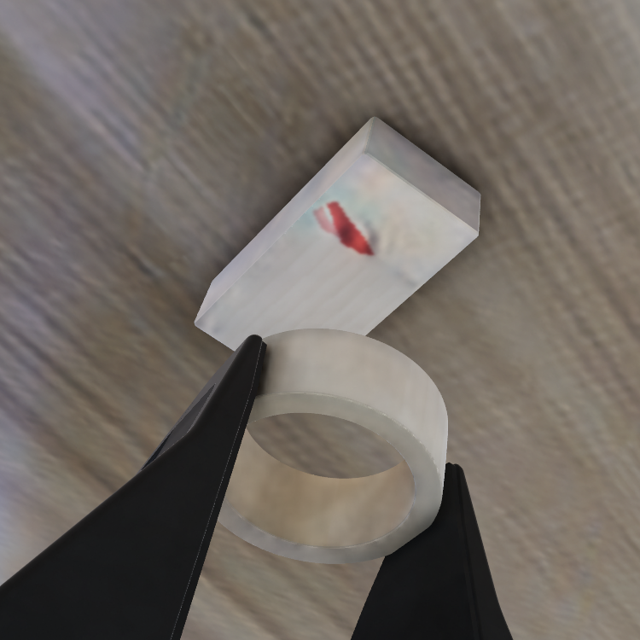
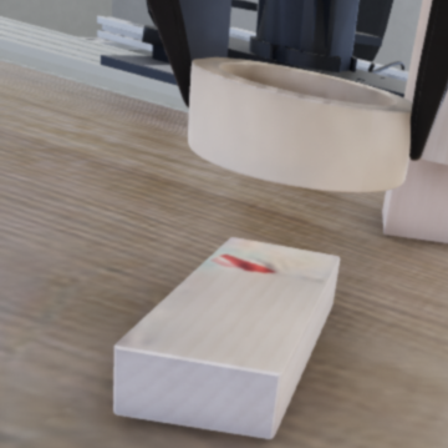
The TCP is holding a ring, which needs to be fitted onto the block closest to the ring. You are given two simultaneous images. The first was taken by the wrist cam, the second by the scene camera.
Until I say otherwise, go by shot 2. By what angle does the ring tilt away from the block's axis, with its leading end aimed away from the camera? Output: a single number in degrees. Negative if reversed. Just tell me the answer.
-0.6
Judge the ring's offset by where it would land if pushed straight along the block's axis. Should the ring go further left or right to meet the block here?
left
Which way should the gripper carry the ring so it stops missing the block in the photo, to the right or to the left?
It should carry it to the left.
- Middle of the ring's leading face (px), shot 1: [331, 415]
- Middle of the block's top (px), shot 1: [328, 283]
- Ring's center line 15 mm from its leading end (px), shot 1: [315, 484]
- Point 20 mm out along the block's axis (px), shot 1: [307, 350]
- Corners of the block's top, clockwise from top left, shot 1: [363, 147], [481, 237], [299, 396], [190, 325]
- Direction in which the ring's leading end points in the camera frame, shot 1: [0.06, -0.51, 0.86]
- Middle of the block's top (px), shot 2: [251, 290]
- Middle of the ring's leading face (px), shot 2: [302, 160]
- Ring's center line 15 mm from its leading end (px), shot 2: [311, 83]
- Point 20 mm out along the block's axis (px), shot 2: [257, 203]
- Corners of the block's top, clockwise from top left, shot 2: [110, 344], [229, 234], [342, 255], [282, 374]
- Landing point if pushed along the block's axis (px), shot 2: [288, 297]
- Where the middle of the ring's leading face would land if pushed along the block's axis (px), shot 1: [360, 303]
